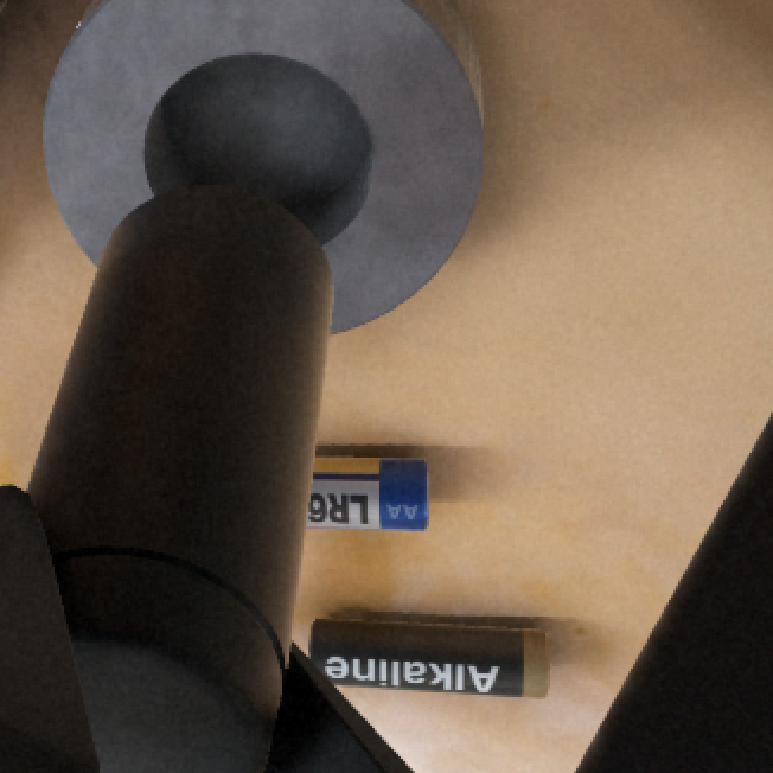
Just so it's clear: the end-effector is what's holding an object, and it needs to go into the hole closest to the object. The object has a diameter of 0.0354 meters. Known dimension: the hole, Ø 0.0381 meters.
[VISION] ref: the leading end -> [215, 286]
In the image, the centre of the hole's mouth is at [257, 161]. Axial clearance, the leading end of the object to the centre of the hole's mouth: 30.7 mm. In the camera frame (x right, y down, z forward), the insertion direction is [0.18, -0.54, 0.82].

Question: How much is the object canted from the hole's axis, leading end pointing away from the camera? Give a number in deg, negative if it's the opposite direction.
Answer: -1
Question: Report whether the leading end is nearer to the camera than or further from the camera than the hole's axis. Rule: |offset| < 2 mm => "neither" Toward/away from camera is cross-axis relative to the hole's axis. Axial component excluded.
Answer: further
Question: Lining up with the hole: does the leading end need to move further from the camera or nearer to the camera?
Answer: nearer
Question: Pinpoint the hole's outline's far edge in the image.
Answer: [233, 256]
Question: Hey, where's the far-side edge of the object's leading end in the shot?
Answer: [193, 377]
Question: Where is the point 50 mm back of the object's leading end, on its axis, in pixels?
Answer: [167, 506]
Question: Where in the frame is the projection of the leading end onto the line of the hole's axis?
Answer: [234, 255]
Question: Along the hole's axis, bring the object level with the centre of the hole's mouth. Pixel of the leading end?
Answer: [240, 190]
